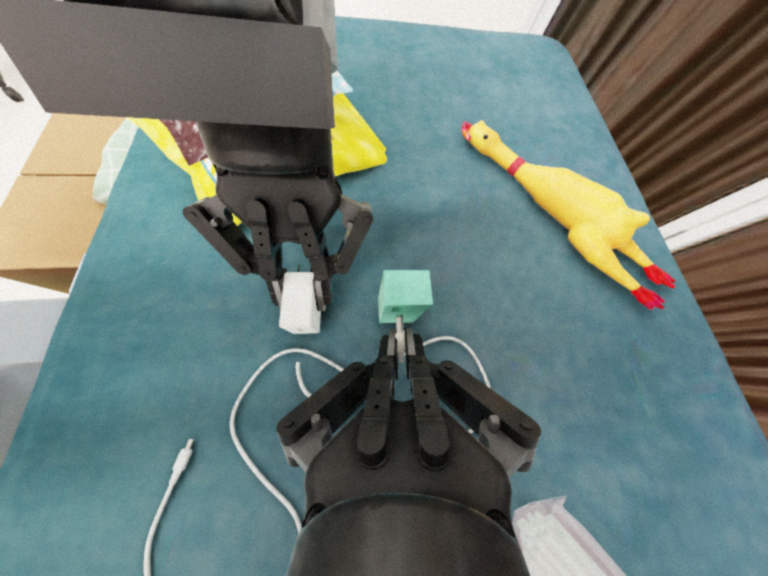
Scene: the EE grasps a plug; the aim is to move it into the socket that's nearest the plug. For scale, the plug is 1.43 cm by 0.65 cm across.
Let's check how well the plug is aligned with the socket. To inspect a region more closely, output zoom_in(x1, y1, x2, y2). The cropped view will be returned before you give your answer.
zoom_in(350, 280, 450, 380)
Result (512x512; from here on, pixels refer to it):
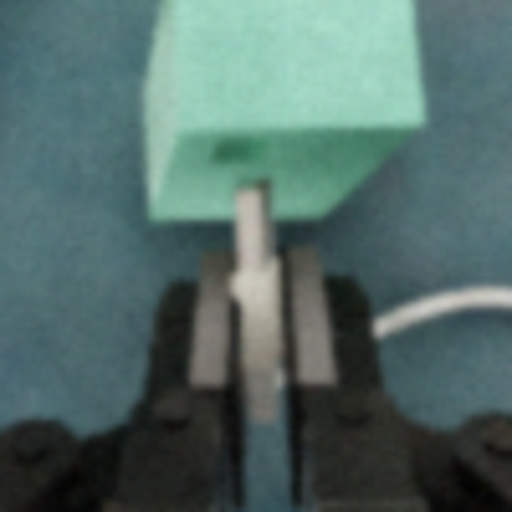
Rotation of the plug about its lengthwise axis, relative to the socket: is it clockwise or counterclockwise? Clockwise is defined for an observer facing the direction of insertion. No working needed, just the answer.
counterclockwise
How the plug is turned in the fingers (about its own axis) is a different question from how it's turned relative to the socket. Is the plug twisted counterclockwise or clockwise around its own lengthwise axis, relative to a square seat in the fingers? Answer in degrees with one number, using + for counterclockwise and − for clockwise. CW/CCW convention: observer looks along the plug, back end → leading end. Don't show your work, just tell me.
+7
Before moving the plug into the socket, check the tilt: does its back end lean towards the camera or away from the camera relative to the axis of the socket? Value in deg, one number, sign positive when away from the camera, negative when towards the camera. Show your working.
If it were straight, the plug would be seen about 78° from end-on
It's seen about 99° from end-on
Its back end leans 99 - 78 = 21° away from the camera, so its leading end points towards the camera
Answer: +21
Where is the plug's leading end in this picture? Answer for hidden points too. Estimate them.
(253, 185)
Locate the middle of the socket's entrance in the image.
(240, 151)
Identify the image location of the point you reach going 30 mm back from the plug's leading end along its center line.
(261, 375)
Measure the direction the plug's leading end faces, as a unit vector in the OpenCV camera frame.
[-0.04, -1.00, -0.03]
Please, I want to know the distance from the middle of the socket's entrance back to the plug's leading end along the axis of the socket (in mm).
6.2 mm
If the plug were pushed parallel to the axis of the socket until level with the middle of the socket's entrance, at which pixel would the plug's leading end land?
(251, 147)
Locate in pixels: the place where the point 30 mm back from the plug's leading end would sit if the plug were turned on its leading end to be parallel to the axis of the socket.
(265, 385)
